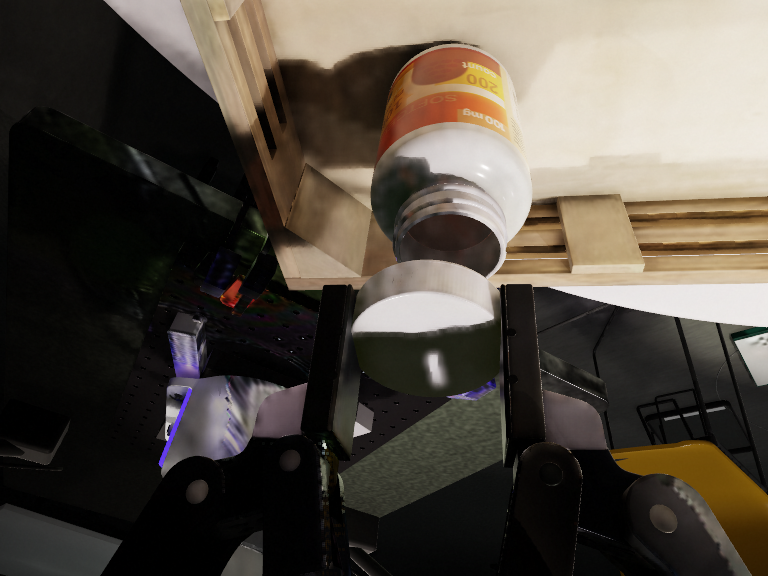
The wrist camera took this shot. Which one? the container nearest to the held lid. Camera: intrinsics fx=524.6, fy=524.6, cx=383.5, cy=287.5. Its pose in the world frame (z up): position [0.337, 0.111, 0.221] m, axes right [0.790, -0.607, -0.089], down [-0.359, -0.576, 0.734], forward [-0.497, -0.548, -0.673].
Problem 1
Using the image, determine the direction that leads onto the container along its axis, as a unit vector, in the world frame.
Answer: [0.00, 0.00, -1.00]

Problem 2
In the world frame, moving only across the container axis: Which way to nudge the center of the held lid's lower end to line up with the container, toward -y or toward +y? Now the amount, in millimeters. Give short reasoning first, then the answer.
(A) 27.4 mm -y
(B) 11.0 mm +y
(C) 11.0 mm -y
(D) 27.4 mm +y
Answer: Move to the right ≈ 5.4 mm, along [0.83, -0.56, 0.00]
Move further from the camera ≈ 9.6 mm, along [-0.56, -0.83, 0.00]
y: 5.4 × -0.56 + 9.6 × -0.83 = -11.0 mm
Answer: C

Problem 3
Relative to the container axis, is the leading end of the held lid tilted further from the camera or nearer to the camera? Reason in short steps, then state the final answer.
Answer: Leading end at (429, 317)
10 mm back along its center line: (427, 346)
If it were straight, that would be at (428, 348)
The difference has a component of 1.9 px nearer to the camera
At about 2.39 px/mm, that's 1.9 / 2.39 = 0.8 mm
Its rear end leans asin(0.8 / 10) = 5° that way, so its leading end points further from the camera
Answer: further

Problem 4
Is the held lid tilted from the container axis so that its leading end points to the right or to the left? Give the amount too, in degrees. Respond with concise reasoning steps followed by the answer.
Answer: Leading end at (429, 317)
10 mm back along its center line: (427, 346)
If it were straight, that would be at (428, 348)
The difference has a component of 0.7 px to the left
At about 4.04 px/mm, that's 0.7 / 4.04 = 0.2 mm
Its rear end leans asin(0.2 / 10) = 1° that way, so its leading end points to the right
Answer: right, 1°

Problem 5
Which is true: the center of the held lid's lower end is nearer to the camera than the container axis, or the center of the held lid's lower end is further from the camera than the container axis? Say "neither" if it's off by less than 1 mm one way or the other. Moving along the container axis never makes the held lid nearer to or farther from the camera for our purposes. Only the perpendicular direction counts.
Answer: nearer

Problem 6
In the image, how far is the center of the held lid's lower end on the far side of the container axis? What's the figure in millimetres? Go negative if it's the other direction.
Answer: -9.6

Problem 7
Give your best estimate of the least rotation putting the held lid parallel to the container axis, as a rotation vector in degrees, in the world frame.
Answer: [4, -2, 0]
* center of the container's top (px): (449, 254)
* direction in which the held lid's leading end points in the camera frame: [0.11, -0.68, 0.73]
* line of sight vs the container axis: 44°
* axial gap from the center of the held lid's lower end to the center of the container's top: 34.3 mm
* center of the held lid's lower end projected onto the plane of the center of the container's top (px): (432, 231)
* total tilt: 5°
